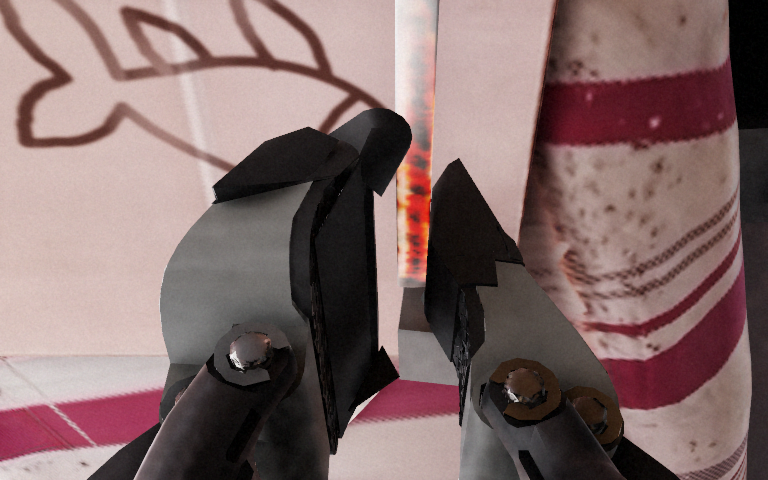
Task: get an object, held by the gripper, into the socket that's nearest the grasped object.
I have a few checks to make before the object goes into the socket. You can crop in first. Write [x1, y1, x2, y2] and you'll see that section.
[320, 190, 490, 360]
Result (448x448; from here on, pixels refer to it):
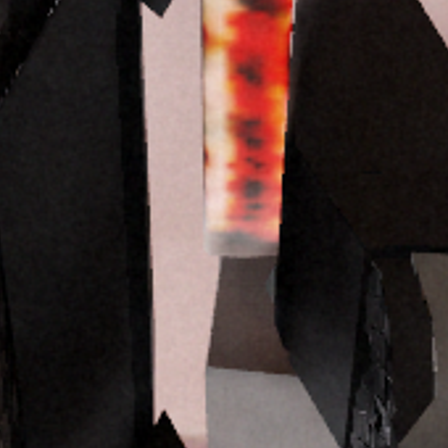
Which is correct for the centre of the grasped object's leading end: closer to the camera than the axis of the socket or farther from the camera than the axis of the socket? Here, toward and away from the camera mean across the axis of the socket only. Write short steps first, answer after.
Leading end at (243, 253), socket at (327, 286)
Gap along the axis ≈ 7.6 mm
Pushed straight in, it lands at (243, 300)
Its miss has a component of 17.8 px closer to the camera
Scale that way ≈ 10.07 px/mm
Offset = 17.8 / 10.07 = 1.8 mm
Final answer: Closer
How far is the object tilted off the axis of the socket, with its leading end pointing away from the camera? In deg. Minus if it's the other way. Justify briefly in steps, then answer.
Leading end at (243, 253)
20 mm back along its center line: (246, 76)
If it were straight, that would be at (243, 105)
The difference has a component of 30.7 px farther from the camera
At about 10.83 px/mm, that's 30.7 / 10.83 = 2.8 mm
Its rear end leans asin(2.8 / 20) = 8° that way, so its leading end points closer to the camera
Final answer: -8
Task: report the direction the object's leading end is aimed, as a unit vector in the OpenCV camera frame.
[0.02, 0.70, 0.71]
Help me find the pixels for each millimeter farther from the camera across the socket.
10.0
